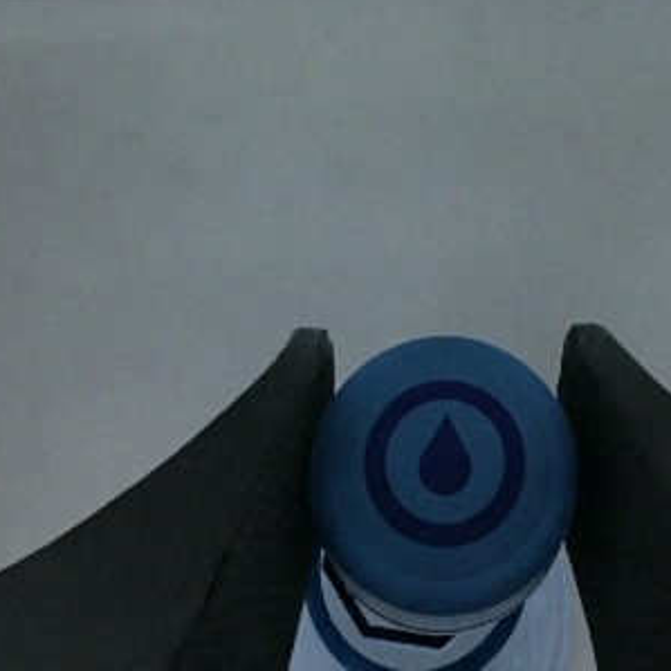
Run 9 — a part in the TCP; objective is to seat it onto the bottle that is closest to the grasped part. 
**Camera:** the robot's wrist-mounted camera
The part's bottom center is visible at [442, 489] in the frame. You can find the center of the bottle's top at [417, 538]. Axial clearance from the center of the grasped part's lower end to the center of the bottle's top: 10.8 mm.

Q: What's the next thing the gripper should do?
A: Move the part 3 mm to the left and 4 mm toward the bottom of the picture. Then guide it straight on.
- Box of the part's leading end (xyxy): [316, 368, 566, 635]
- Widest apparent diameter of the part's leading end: 267 px
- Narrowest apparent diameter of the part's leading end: 250 px
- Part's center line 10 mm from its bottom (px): [444, 467]
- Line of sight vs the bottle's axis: 10 deg
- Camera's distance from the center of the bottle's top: 12.1 cm
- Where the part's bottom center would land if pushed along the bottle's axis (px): [440, 509]
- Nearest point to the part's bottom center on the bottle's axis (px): [416, 521]
